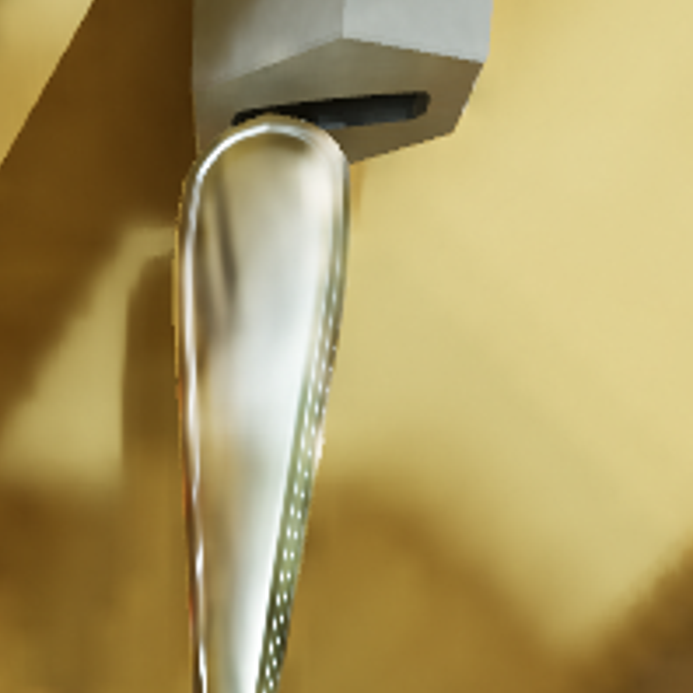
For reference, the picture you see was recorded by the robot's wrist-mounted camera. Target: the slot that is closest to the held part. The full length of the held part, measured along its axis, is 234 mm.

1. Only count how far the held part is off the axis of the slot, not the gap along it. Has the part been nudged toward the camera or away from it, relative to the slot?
Toward it
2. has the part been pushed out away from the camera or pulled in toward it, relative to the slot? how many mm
pulled in toward the camera, 7.5 mm
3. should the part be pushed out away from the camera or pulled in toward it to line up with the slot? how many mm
pushed out away from the camera, 7.5 mm
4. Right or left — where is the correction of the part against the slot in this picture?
Right
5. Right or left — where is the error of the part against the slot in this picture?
Left
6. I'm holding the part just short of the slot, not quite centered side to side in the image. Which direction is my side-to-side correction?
Rightward.
